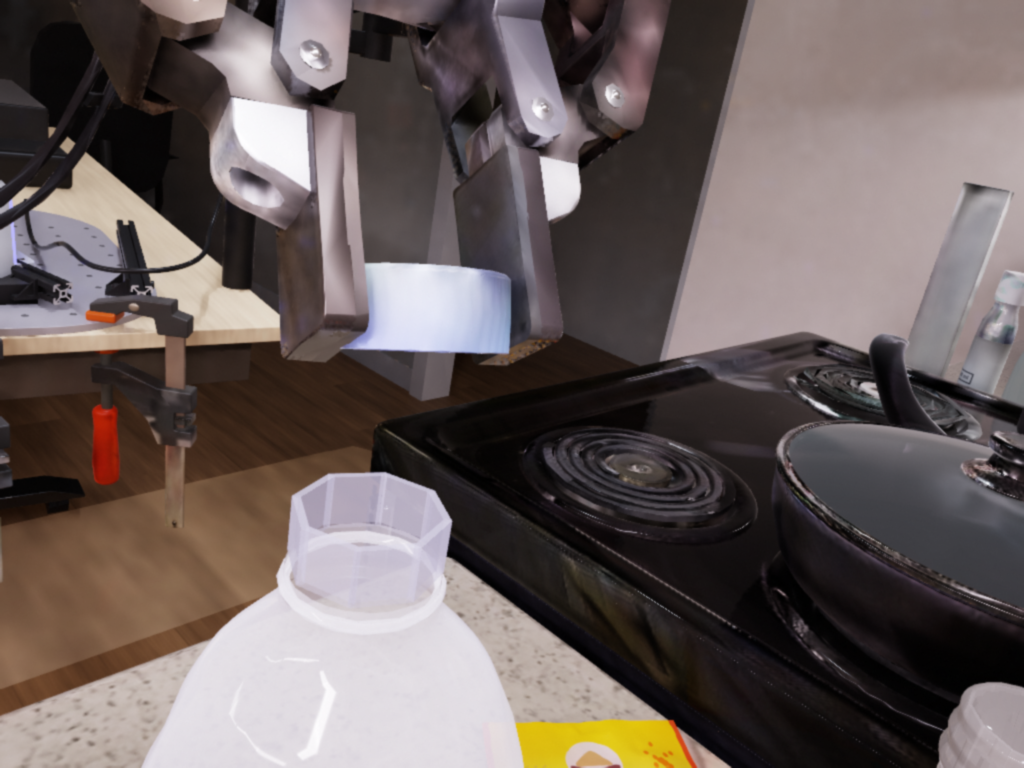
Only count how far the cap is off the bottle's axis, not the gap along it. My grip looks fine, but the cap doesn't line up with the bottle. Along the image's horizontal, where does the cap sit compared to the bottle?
To the right of it.
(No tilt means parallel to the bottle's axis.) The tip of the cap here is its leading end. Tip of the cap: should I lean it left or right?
Left.
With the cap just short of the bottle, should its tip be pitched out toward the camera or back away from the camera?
Back away from the camera
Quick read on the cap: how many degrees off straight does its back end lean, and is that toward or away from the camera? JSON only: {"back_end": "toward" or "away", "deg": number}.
{"back_end": "away", "deg": 19}
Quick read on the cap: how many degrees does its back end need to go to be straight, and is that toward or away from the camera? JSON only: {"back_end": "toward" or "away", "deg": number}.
{"back_end": "toward", "deg": 19}
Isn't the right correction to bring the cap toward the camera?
Yes
